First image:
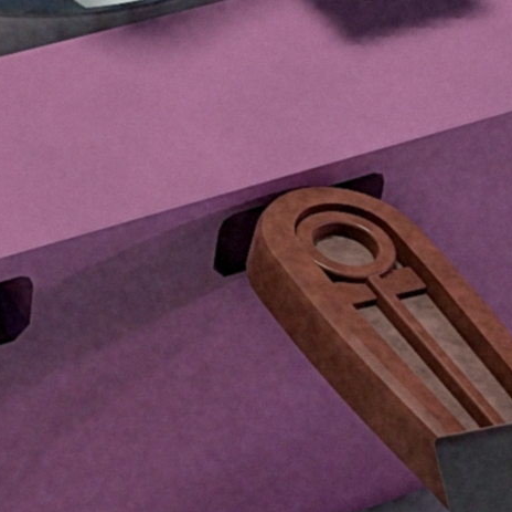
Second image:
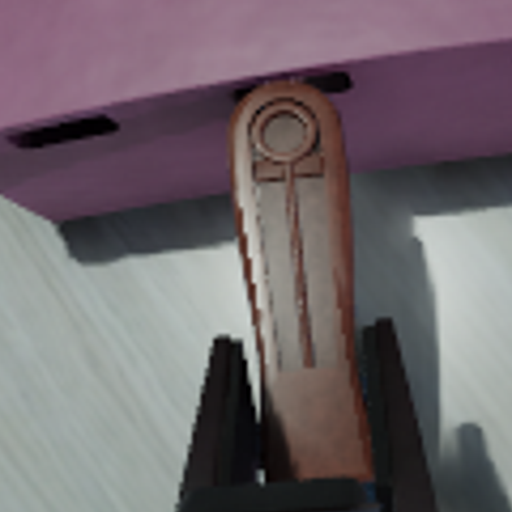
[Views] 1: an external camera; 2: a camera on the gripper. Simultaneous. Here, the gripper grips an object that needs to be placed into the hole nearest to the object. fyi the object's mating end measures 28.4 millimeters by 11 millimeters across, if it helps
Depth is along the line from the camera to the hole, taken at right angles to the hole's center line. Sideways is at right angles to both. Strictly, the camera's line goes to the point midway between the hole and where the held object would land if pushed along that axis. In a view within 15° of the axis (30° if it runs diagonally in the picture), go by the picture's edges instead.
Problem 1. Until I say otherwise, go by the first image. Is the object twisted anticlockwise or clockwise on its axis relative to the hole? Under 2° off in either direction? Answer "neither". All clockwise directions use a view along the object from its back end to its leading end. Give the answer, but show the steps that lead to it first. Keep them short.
Across its leading end, its midline runs from (260, 215) to (325, 202)
Matched to the hole, that would run from (259, 219) to (326, 199)
So it's rolled about 7° clockwise
So: clockwise
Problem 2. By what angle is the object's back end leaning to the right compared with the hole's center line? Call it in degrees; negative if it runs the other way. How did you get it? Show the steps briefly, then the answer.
Leading end at (293, 209)
50 mm back along its center line: (469, 415)
If it were straight, that would be at (467, 417)
The difference has a component of 2.7 px to the right
At about 6.86 px/mm, that's 2.7 / 6.86 = 0.4 mm
Its back end leans asin(0.4 / 50) = 0° that way
So: 0
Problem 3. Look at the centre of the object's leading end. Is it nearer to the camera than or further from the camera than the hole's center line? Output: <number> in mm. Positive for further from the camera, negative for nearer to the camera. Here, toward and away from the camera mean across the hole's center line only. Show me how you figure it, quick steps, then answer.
The first image: leading end at (293, 209), hole at (299, 224)
The second image: leading end at (280, 86), hole at (291, 89)
Let g be the gap along the axis, d the offset away from the first image's camera, and s the offset to the right in the first image
s ≈ 0.8 mm
In the first image it looks -2.5 mm out along the axis: 0.8 g + 0.61 d = -2.5
In the second image it looks -2.6 mm across the axis (right is positive): 0.71 d + 0.7 s = -2.6
Solving: g = 0.3 mm, d = -4.5 mm
So: -4.5
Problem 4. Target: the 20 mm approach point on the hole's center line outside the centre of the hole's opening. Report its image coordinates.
(365, 304)
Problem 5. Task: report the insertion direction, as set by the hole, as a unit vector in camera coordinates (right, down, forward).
[-0.52, -0.60, 0.61]
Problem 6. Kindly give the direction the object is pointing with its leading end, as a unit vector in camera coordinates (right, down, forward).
[-0.52, -0.59, 0.61]
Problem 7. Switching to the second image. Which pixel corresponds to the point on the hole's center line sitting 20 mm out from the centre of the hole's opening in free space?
(298, 163)
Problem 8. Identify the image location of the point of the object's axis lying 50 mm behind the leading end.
(300, 279)
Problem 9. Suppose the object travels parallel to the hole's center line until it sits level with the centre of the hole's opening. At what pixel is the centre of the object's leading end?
(280, 85)
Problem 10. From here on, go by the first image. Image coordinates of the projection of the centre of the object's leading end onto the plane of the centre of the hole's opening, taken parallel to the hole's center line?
(292, 208)
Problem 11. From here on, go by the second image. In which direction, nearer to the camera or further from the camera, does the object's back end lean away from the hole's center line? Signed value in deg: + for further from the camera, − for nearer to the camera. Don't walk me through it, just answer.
0
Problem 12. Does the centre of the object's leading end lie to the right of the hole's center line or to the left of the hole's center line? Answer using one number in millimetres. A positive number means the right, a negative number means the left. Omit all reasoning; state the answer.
-2.6
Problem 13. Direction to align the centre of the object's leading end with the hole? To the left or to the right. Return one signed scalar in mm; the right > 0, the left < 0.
2.6
